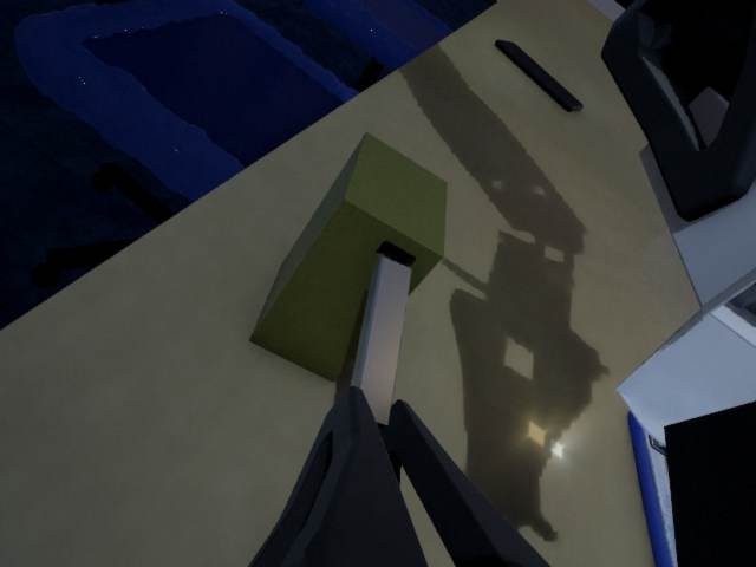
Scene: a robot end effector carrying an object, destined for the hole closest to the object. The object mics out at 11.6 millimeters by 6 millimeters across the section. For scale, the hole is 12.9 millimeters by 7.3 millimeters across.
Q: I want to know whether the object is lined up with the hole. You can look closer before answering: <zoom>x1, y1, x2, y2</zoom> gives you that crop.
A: <zoom>320, 220, 490, 390</zoom>
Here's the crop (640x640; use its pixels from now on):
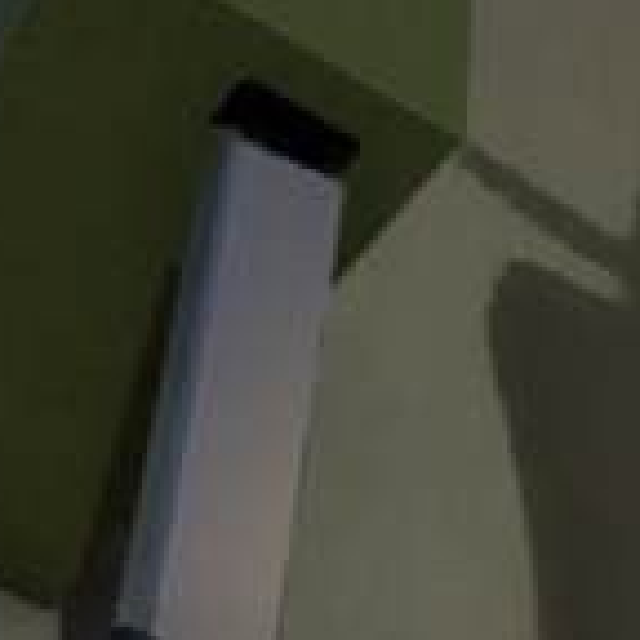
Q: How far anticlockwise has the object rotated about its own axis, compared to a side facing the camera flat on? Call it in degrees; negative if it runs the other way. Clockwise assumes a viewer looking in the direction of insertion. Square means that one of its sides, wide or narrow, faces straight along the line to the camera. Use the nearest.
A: -23.5
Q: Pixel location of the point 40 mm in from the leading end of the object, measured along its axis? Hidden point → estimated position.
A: (203, 601)
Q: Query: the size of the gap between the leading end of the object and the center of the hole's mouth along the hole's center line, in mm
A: 6.5 mm
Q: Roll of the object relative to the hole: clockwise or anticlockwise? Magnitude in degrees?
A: Anticlockwise, 1.1 degrees
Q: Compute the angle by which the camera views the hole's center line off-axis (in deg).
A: 35.5 degrees
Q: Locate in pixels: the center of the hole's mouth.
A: (283, 137)
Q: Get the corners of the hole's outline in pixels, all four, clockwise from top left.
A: (244, 74), (366, 144), (321, 197), (201, 129)
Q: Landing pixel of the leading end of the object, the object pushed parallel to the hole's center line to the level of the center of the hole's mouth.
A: (282, 134)
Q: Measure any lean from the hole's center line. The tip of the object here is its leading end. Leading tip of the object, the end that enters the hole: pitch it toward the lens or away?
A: Away
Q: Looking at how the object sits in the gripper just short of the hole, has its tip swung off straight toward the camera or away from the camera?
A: Its tip has swung 20.4° toward the camera.
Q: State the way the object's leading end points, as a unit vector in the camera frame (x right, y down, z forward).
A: [0.15, -0.84, 0.52]
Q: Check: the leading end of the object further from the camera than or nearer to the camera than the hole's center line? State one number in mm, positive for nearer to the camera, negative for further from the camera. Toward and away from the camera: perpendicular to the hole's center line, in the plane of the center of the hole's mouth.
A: 0.3
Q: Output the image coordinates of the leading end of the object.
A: (275, 176)
